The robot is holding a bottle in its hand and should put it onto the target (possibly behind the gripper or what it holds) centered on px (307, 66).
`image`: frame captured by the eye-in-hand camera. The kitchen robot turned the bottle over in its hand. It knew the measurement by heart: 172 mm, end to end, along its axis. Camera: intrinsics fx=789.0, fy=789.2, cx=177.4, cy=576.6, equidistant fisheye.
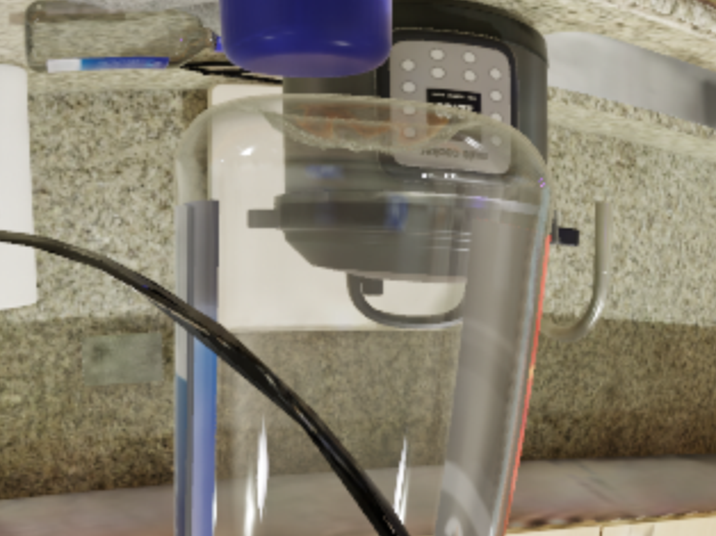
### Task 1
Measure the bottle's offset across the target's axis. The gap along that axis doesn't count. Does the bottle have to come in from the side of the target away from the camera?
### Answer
No
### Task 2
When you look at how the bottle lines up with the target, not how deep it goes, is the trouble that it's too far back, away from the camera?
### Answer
No
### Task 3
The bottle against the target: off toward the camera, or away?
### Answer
toward the camera
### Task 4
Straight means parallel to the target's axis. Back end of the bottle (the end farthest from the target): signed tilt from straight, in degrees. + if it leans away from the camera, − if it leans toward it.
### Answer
4°
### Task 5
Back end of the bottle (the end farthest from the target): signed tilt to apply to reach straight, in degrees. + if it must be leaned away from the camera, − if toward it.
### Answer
-4°
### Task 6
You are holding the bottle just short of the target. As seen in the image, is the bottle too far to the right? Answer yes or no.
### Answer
Yes
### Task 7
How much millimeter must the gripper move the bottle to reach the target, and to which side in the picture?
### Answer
9 mm to the left
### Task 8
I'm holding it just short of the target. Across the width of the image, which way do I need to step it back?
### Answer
To the left.
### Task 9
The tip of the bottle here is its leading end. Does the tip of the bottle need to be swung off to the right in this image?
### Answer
No.
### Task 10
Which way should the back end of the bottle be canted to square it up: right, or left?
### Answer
It should be canted right.
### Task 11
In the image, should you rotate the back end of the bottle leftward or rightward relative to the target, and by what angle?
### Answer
Rightward, 3°
